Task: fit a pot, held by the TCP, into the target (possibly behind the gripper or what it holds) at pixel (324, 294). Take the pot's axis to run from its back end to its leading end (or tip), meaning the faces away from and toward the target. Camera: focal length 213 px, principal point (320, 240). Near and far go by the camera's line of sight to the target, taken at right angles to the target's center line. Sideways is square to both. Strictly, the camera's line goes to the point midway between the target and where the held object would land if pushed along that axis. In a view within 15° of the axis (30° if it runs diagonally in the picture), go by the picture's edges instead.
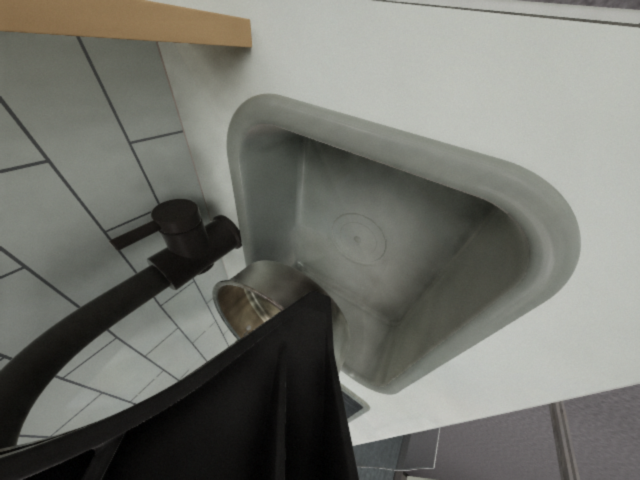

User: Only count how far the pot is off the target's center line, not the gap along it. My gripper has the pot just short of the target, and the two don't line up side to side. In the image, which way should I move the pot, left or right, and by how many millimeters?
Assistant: Right, 10.6 mm
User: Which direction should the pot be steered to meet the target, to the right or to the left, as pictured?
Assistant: It should be steered to the right.
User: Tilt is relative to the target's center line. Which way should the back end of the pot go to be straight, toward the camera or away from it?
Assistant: Away from the camera, by 4°.
